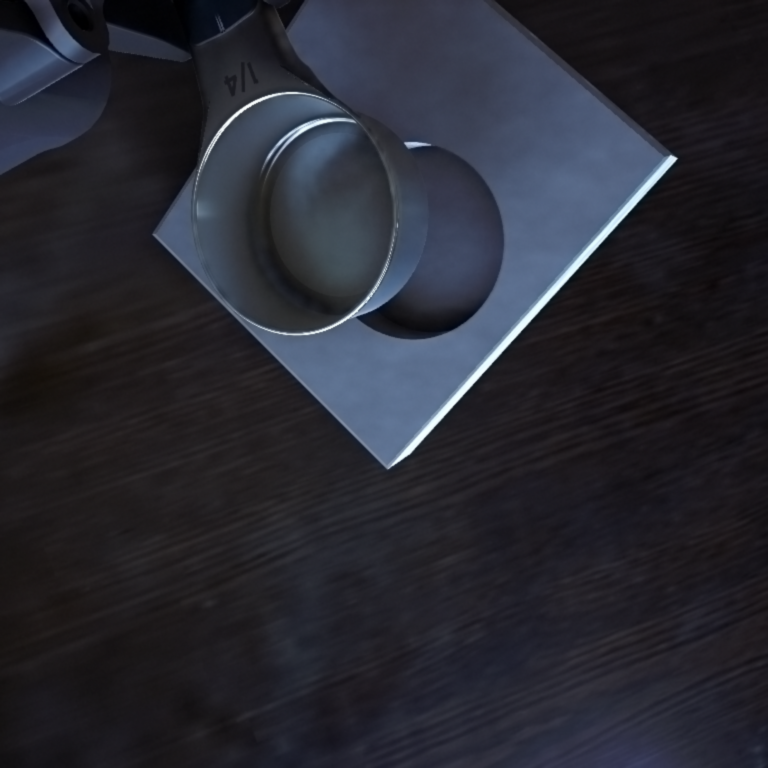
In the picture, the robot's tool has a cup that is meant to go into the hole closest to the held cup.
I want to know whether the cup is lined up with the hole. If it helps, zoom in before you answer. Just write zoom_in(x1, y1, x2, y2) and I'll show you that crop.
zoom_in(190, 20, 600, 430)
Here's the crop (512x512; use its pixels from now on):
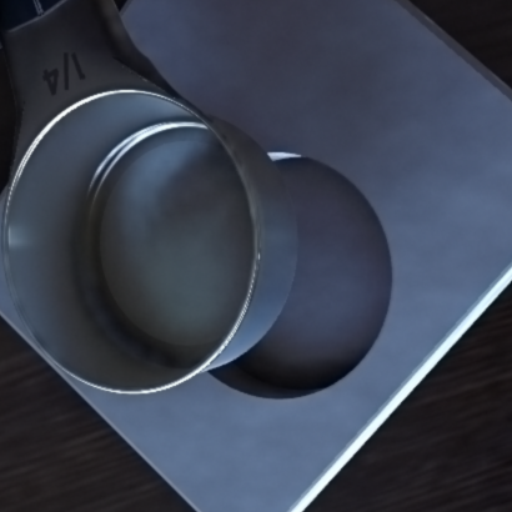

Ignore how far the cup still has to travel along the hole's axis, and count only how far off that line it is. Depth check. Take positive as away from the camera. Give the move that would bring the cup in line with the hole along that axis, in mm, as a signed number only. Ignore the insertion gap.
-9

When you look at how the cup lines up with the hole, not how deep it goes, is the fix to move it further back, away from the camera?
No

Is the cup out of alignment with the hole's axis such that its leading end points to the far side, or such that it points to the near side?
Near side

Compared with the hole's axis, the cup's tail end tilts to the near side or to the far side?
Far side
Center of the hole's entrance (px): (273, 278)
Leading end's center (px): (186, 244)
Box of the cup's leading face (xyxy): [82, 115, 300, 369]
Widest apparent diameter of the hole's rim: 246 px
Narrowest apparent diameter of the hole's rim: 227 px
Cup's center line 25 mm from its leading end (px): (123, 243)
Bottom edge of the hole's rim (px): (281, 399)
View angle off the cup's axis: 29°
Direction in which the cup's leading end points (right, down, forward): [0.45, -0.15, 0.88]
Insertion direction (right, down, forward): [0.38, -0.18, 0.91]
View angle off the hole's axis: 21°
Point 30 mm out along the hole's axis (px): (223, 283)

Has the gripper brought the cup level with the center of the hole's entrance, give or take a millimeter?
No
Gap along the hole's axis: 28 mm
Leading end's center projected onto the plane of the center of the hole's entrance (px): (235, 243)
